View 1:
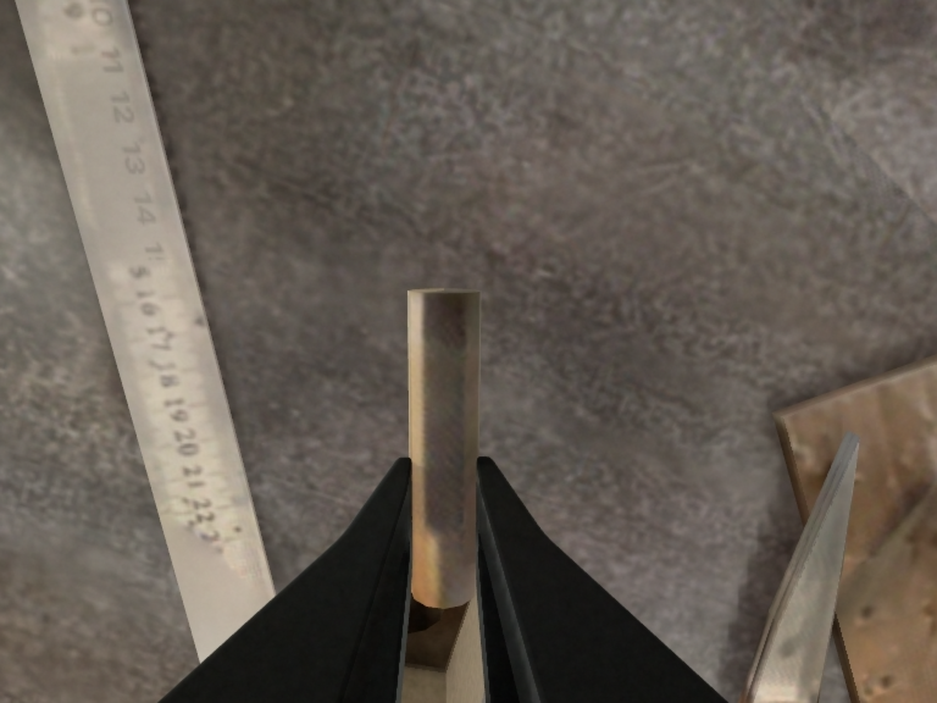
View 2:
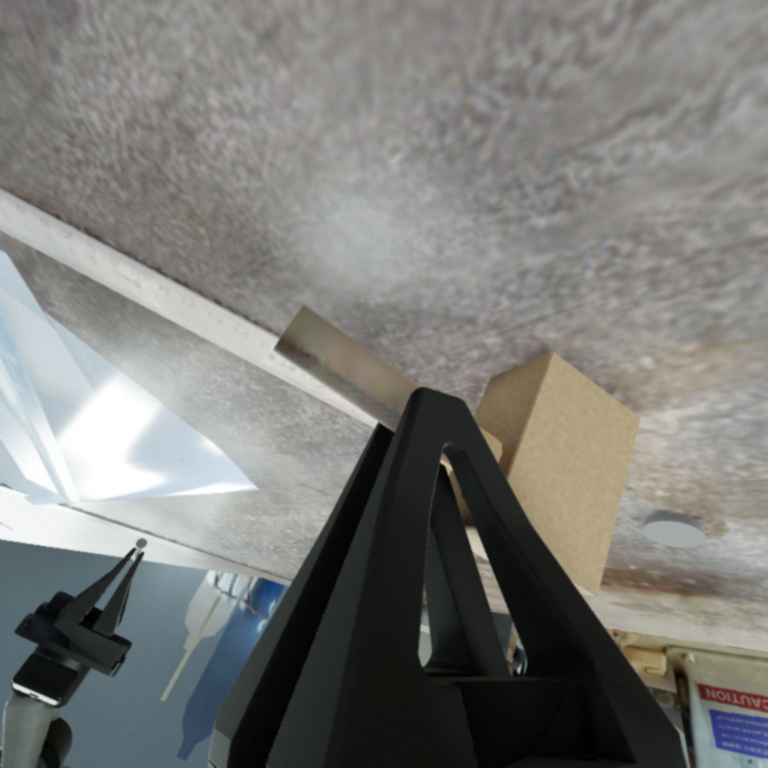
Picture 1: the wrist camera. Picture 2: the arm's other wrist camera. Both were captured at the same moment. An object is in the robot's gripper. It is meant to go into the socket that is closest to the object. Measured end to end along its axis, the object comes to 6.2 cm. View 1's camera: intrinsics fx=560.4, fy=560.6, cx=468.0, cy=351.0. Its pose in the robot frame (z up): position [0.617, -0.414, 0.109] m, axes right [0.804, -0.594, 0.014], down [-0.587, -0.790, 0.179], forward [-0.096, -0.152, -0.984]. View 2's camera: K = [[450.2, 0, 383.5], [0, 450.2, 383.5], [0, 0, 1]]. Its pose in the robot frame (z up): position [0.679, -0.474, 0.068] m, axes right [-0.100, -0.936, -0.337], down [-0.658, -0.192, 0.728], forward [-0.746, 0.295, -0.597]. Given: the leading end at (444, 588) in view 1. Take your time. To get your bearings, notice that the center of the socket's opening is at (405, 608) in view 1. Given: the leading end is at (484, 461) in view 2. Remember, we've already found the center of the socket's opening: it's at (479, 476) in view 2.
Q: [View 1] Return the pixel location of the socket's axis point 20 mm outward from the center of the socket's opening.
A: (403, 520)
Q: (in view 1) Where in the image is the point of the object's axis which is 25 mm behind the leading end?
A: (443, 475)
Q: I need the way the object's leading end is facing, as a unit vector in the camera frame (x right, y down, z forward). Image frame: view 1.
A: [0.00, 0.98, 0.18]
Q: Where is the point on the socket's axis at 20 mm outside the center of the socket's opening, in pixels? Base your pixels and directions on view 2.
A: (424, 440)
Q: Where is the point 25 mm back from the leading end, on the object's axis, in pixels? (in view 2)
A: (410, 411)
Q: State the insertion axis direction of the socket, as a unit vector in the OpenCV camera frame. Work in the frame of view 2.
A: [0.81, 0.54, 0.21]
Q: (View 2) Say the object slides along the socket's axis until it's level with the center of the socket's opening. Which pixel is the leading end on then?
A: (498, 470)
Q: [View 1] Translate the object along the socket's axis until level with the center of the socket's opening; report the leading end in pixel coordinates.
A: (444, 609)
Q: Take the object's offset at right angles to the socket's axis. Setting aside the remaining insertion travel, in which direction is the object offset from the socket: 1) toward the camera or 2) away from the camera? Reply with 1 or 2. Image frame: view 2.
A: 1
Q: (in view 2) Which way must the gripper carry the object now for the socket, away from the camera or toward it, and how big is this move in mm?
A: Away from the camera, 7.0 mm.
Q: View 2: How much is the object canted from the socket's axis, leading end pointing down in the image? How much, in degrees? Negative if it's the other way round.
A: 0
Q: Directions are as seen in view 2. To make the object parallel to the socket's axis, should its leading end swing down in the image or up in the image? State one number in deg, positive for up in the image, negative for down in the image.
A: 0
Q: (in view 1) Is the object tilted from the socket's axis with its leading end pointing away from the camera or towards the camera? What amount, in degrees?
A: 0 degrees
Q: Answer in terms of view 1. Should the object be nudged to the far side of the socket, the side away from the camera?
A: Yes
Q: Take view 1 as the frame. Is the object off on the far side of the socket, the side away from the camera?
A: No
